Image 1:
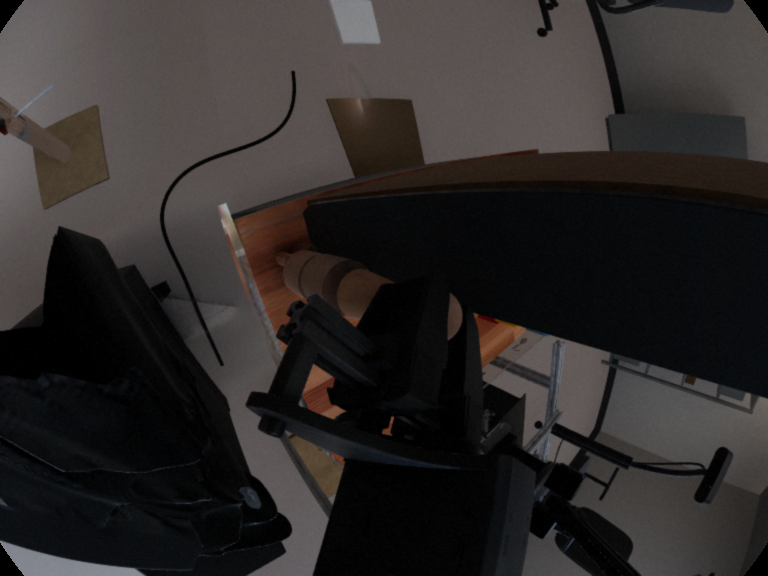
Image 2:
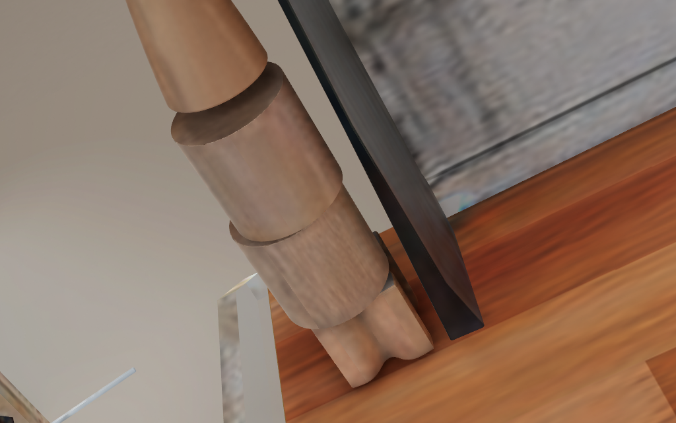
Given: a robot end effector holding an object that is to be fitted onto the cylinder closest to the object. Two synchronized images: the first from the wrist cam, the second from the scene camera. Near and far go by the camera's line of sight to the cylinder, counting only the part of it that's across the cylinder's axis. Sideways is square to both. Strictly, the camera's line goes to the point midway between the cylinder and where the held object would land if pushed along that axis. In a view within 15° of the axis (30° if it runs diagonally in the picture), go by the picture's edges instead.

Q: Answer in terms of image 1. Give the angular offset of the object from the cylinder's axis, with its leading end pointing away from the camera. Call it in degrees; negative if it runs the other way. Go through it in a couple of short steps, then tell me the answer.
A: Leading end at (358, 293)
50 mm back along its center line: (433, 315)
If it were straight, that would be at (427, 322)
The difference has a component of 3.2 px away from the camera
At about 1.9 px/mm, that's 3.2 / 1.9 = 1.7 mm
Its rear end leans asin(1.7 / 50) = 2° that way, so its leading end points toward the camera
Answer: -2
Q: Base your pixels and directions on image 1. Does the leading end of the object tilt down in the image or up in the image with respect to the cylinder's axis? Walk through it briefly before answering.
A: Leading end at (358, 293)
50 mm back along its center line: (433, 315)
If it were straight, that would be at (427, 322)
The difference has a component of 8.3 px up in the image
At about 2.75 px/mm, that's 8.3 / 2.75 = 3.0 mm
Its rear end leans asin(3.0 / 50) = 3° that way, so its leading end points down in the image
Answer: Down
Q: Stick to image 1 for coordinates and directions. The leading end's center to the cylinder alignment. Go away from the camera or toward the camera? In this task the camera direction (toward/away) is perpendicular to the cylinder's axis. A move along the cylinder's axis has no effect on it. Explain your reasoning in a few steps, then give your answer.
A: Image 1: leading end at (358, 293), cylinder at (348, 288)
Image 2: leading end at (217, 79), cylinder at (226, 102)
Let g be the gap along the axis, d the offset away from image 1's camera, and s the offset downward in image 1
s ≈ 0.5 mm
In image 1 it looks 5.5 mm out along the axis: 0.5 g + 0.86 d = 5.5
In image 2 it looks 5.1 mm out along the axis: 0.9 g - 0.36 d - 0.26 s = 5.1
Solving: g = 6.8 mm, d = 2.4 mm
Answer: Toward
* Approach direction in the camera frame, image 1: [-0.56, -0.19, 0.81]
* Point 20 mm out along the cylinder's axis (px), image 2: (179, 29)
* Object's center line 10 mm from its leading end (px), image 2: (196, 40)
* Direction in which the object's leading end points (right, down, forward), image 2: [0.38, 0.74, 0.55]
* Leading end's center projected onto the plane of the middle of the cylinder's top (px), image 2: (232, 103)
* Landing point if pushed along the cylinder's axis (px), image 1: (351, 291)
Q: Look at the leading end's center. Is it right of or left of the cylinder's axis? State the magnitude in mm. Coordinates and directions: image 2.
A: Right, 1.1 mm
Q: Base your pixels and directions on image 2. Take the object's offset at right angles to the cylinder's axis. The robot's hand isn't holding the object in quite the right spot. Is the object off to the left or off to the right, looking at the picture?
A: It's off to the right.
